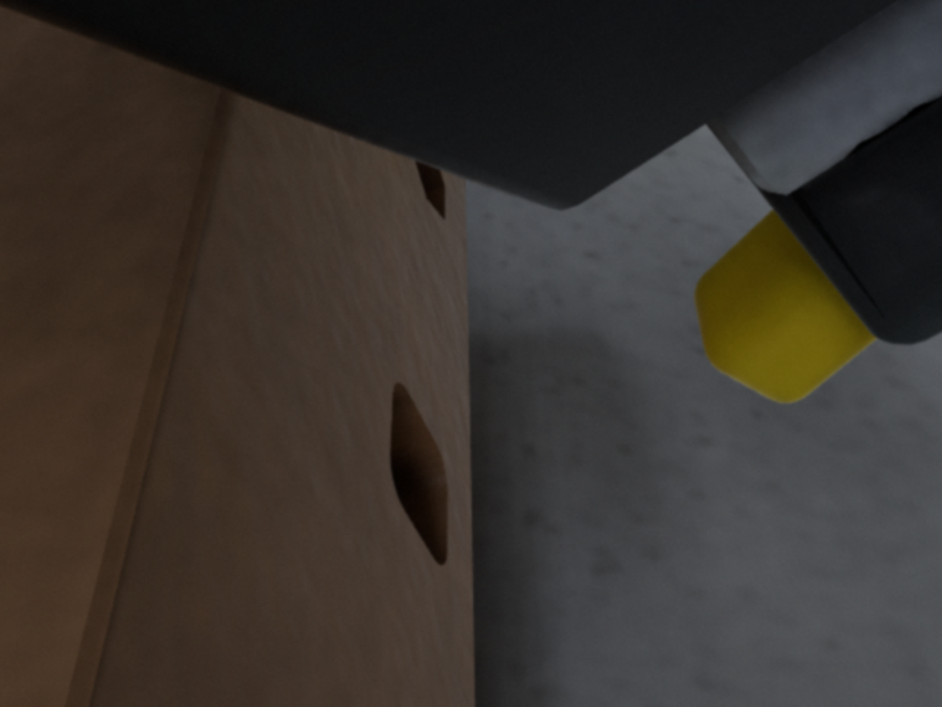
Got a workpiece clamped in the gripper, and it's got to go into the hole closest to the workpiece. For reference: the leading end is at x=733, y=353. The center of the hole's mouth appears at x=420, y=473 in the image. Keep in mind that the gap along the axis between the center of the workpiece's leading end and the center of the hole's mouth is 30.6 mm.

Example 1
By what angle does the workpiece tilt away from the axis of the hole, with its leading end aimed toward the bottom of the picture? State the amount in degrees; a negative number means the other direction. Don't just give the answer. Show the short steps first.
Leading end at x=733, y=353
10 mm back along its center line: x=810, y=285
If it were straight, that would be at x=840, y=326
The difference has a component of 45.4 px toward the top of the picture
At about 11.11 px/mm, that's 45.4 / 11.11 = 4.1 mm
Its back end leans asin(4.1 / 10) = 24° that way, so its leading end points toward the bottom of the picture
Answer: 24

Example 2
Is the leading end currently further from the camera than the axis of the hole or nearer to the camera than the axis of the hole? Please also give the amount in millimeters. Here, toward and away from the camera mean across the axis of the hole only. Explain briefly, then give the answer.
Leading end at x=733, y=353, hole at x=420, y=473
Gap along the axis ≈ 30.6 mm
Pushed straight in, it lands at x=420, y=431
Its miss has a component of 10.1 px further from the camera
Scale that way ≈ 2.92 px/mm
Offset = 10.1 / 2.92 = 3.5 mm
Answer: further, 3.5 mm

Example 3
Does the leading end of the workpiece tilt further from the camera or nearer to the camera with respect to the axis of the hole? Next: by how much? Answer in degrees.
further, 28°
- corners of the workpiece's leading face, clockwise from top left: x=680, y=287, x=765, y=337, x=787, y=420, x=697, y=371
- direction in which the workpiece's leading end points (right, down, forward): [-0.63, 0.59, 0.51]
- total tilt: 36°
